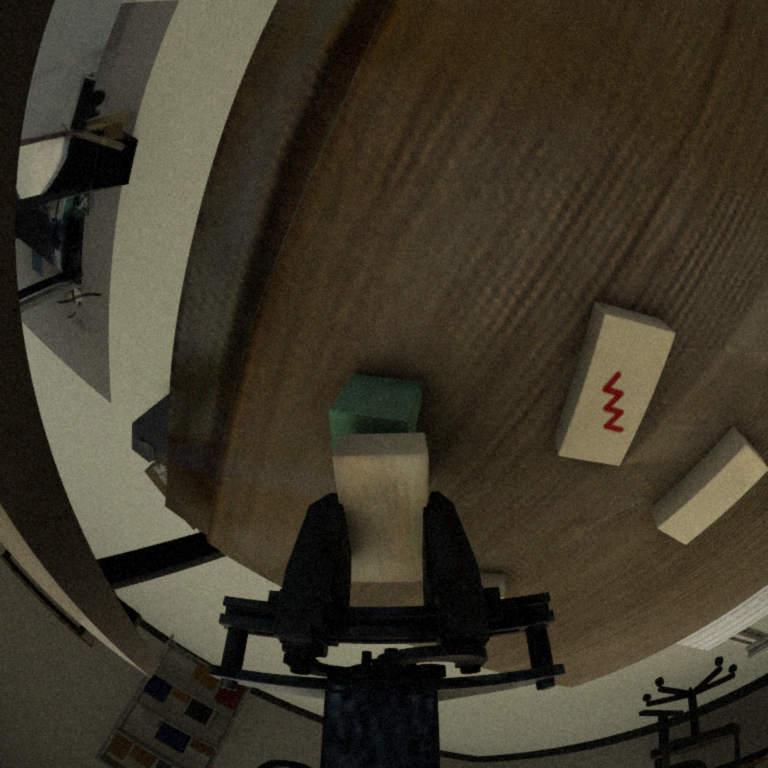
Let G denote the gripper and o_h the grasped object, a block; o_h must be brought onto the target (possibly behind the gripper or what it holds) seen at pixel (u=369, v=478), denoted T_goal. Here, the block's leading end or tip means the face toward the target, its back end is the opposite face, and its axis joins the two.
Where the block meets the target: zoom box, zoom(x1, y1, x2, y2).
zoom(270, 380, 530, 640)
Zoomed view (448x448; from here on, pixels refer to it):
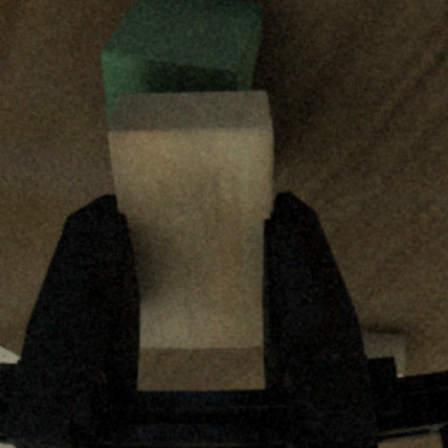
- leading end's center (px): (200, 211)
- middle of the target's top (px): (171, 168)
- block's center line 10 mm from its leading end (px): (199, 240)
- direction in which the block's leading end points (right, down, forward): [0.02, -0.35, 0.94]
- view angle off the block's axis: 39°
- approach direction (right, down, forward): [0.26, -0.47, 0.84]
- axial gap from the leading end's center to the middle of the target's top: 11.0 mm
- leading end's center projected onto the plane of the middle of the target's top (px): (212, 177)
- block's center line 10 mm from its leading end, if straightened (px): (188, 244)
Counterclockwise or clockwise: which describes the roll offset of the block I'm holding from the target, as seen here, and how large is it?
Counterclockwise, 4°.
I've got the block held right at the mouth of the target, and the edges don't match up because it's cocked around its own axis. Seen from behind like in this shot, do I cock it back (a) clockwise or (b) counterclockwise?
a
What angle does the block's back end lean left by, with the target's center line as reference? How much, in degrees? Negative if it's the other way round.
-11
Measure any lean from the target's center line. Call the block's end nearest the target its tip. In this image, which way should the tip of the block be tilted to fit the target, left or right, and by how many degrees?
Right, 11 degrees
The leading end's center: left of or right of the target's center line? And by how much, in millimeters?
right, 9.6 mm
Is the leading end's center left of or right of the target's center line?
right
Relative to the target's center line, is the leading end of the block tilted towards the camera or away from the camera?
away
